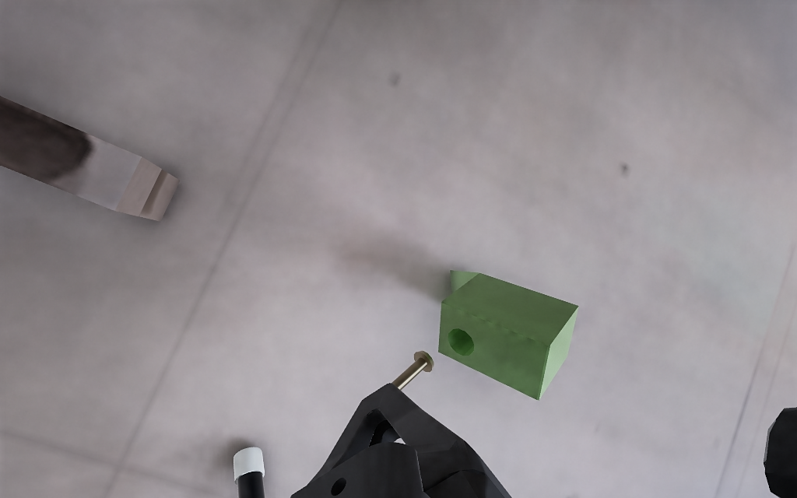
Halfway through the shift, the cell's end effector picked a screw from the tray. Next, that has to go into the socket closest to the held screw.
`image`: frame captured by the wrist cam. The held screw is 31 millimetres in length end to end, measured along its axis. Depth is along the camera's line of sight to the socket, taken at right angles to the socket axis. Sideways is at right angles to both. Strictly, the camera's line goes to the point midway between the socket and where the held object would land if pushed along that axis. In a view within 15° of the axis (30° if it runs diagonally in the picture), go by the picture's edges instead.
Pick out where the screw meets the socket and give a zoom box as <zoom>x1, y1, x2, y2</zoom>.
<zoom>350, 320, 490, 460</zoom>
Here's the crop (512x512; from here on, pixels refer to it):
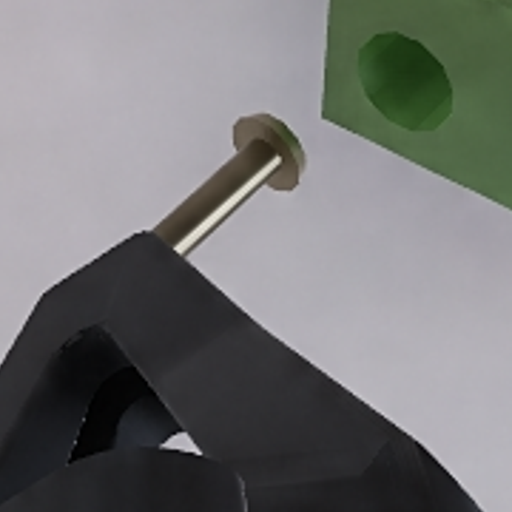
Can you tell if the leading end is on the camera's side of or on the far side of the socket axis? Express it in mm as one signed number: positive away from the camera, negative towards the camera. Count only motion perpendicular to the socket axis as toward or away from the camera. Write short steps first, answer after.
Leading end at (281, 140), socket at (404, 82)
Gap along the axis ≈ 12.8 mm
Pushed straight in, it lands at (339, 87)
Its miss has a component of 51.5 px away from the camera
Scale that way ≈ 5.72 px/mm
Offset = 51.5 / 5.72 = 9.0 mm
Final answer: +9.0
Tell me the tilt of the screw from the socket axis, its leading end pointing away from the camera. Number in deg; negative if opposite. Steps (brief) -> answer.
If it were straight, the screw would be seen about 49° from end-on
It's seen about 57° from end-on
Its rear end leans 57 - 49 = 8° away from the camera, so its leading end points towards the camera
Final answer: -8
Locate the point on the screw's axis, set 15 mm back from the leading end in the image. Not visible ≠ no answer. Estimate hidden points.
(198, 216)
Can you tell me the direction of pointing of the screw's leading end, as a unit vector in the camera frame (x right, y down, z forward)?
[0.67, -0.41, 0.62]
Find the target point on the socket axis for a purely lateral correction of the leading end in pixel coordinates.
(346, 136)
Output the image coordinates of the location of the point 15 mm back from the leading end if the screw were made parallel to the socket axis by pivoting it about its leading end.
(204, 208)
